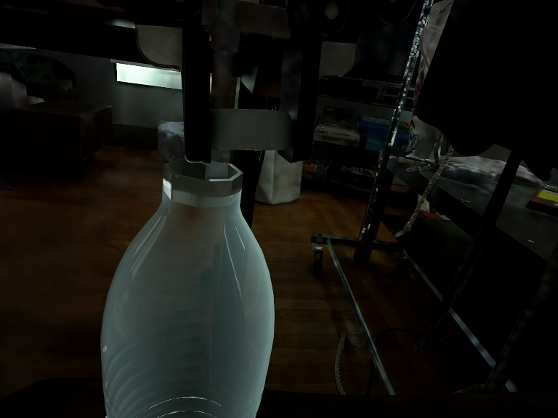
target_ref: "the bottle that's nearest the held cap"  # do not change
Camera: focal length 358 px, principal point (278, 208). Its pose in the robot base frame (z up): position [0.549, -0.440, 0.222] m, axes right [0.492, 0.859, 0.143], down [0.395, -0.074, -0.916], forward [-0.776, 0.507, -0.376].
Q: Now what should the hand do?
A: Tilt the held cap's back end 5.2 degrees right and 11.6 degrees closer to the camera, pivoting on its leading end. Move the held cap 13.0 mm left and 8.1 mm closer to the camera. Then push it straight on.

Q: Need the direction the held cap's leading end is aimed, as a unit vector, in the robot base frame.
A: [0.22, 0.00, -0.98]

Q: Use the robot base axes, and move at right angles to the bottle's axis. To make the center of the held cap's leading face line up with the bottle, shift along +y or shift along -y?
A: -y

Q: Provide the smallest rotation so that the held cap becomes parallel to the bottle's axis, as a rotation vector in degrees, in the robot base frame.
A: [0, 13, 0]
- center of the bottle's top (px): (204, 168)
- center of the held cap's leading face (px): (246, 148)
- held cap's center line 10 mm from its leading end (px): (246, 117)
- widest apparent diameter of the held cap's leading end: 89 px
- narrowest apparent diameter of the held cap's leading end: 3 px
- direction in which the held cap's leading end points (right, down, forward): [-0.03, 0.98, 0.20]
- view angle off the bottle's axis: 72.9 degrees
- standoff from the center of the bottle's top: 6.1 mm
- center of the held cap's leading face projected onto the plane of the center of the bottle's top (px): (244, 165)
